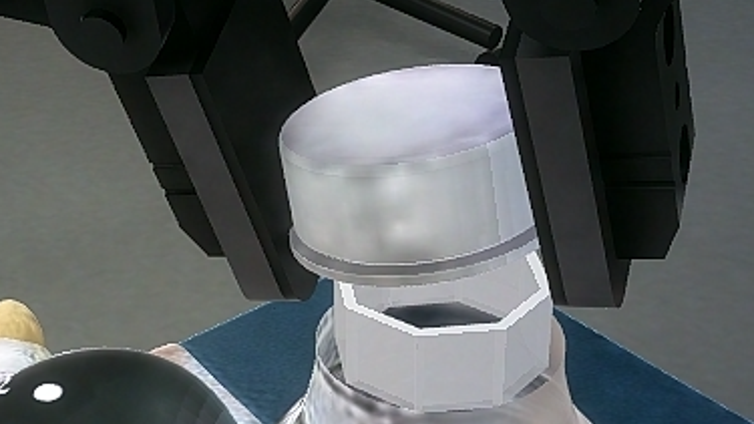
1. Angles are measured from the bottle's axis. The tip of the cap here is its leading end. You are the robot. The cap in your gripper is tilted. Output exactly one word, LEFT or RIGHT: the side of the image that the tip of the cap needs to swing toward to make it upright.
LEFT
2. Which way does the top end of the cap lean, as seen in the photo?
Left
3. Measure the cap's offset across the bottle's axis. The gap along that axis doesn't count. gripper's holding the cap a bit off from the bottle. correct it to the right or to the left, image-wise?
to the right
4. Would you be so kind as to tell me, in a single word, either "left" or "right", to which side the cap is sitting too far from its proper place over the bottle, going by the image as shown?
left
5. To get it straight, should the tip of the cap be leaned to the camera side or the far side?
Lean it 5° to the far side.
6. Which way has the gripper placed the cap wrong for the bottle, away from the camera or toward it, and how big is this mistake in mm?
Toward the camera, 1.3 mm.
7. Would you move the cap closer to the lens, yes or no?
No
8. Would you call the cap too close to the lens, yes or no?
Yes
